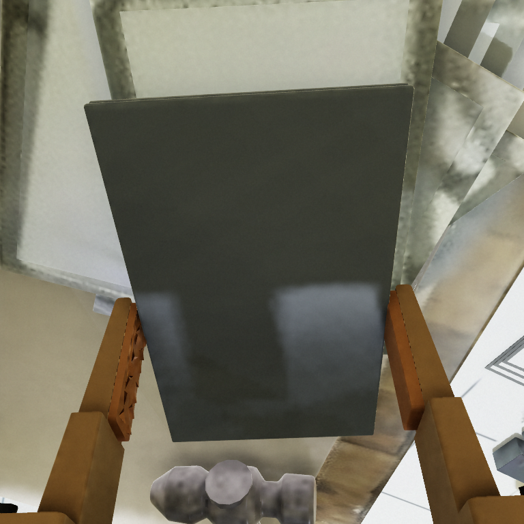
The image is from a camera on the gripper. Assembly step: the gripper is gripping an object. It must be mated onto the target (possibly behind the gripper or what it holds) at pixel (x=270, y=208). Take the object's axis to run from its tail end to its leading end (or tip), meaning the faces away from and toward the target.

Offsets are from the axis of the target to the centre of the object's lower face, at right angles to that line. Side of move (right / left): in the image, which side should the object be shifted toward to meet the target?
Left
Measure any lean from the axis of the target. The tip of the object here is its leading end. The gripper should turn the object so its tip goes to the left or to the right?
So the tip goes to the right.
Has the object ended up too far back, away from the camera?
Yes
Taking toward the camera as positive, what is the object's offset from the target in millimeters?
-14.9 mm
